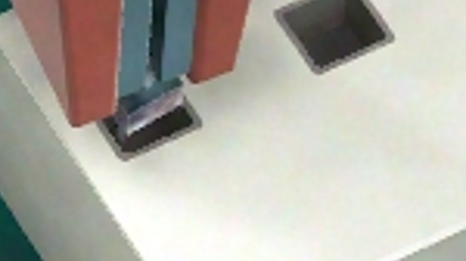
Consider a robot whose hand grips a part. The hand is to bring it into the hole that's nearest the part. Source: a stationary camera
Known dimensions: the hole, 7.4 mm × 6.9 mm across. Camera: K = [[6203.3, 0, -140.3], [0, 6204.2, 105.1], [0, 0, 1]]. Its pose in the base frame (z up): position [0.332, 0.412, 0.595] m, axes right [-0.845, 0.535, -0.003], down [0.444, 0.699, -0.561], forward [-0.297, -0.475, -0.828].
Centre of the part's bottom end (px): [135, 104]
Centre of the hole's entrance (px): [141, 111]
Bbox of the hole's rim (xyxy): [87, 68, 195, 155]

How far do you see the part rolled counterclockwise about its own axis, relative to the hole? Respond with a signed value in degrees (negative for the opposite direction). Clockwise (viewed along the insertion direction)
5.4

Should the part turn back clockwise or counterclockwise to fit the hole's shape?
clockwise

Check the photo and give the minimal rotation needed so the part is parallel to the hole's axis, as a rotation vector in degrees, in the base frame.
[3, -2, 0]

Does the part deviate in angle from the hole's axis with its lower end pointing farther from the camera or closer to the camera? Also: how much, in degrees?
3.4 degrees farther

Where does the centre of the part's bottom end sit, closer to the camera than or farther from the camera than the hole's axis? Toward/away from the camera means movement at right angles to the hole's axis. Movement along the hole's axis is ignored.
Closer

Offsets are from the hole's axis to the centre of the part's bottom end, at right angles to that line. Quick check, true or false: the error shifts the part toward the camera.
True

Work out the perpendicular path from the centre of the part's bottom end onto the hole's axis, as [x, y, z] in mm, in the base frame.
[-1.4, -0.8, 0.0]

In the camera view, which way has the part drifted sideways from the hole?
To the left

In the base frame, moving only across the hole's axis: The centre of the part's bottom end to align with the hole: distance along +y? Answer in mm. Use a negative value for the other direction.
-0.8

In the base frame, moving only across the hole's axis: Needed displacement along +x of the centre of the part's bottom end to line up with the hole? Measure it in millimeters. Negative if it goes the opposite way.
-1.4
